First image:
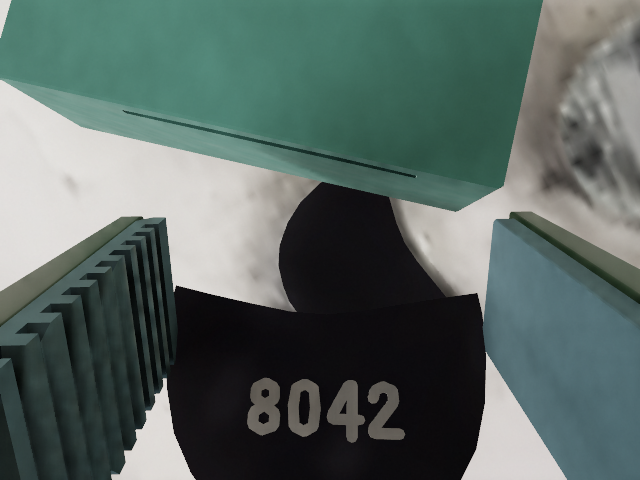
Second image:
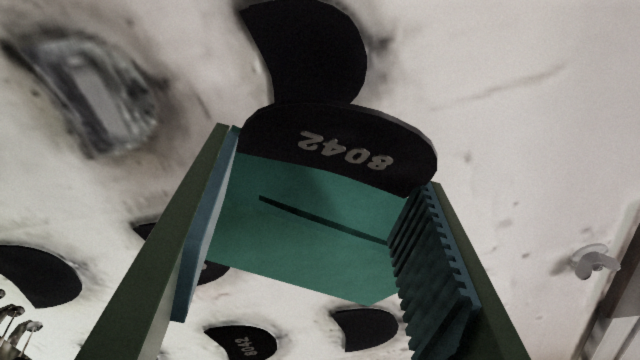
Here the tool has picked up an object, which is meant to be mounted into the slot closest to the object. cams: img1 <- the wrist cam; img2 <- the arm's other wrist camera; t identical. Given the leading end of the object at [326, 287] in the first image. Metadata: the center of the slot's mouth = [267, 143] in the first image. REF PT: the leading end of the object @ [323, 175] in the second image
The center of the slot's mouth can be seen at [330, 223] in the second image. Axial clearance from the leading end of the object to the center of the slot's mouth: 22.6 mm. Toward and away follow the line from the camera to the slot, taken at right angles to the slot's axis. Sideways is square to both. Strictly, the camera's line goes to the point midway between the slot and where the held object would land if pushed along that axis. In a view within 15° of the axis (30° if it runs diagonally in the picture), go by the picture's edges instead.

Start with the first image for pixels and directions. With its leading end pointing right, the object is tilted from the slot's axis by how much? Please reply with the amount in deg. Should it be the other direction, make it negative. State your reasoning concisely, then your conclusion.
Leading end at [326, 287]
30 mm back along its center line: [320, 476]
If it were straight, that would be at [286, 459]
The difference has a component of 30.1 px right
At about 6.11 px/mm, that's 30.1 / 6.11 = 4.9 mm
Its rear end leans asin(4.9 / 30) = 9° that way, so its leading end points left
So: -9
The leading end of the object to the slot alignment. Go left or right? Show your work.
Leading end at [326, 287], slot at [267, 143]
Gap along the axis ≈ 22.6 mm
Pushed straight in, it lands at [355, 163]
Its miss has a component of 90.6 px right
Scale that way ≈ 5.62 px/mm
Offset = 90.6 / 5.62 = 16.1 mm
So: left
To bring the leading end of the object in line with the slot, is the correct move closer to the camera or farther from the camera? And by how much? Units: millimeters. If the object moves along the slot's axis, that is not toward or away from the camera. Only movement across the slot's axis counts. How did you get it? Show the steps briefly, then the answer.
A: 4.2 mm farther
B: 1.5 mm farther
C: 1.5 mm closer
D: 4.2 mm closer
The first image: leading end at [326, 287], slot at [267, 143]
The second image: leading end at [323, 175], slot at [330, 223]
Let g be the gap along the axis, d the offset away from the first image's camera, and s the offset to the right in the first image
s ≈ 16.1 mm
In the first image it looks 21.4 mm out along the axis: 0.97 g + 0.22 d - 0.02 s = 21.4
In the second image it looks -12.5 mm across the axis (down is positive): -0.56 d - 0.83 s = -12.5
Solving: g = 22.7 mm, d = -1.5 mm
So: B
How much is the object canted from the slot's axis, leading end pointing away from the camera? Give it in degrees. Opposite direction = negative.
16
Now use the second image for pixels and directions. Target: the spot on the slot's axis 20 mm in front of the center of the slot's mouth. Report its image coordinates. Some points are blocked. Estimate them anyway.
[363, 198]
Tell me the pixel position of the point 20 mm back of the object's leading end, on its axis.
[346, 150]
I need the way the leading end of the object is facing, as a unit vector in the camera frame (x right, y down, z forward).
[-0.29, 0.32, 0.90]
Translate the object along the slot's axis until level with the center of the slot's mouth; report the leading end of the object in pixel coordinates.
[288, 208]
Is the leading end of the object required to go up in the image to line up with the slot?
no
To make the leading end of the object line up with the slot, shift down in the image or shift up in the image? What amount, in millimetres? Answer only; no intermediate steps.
13.1 mm down
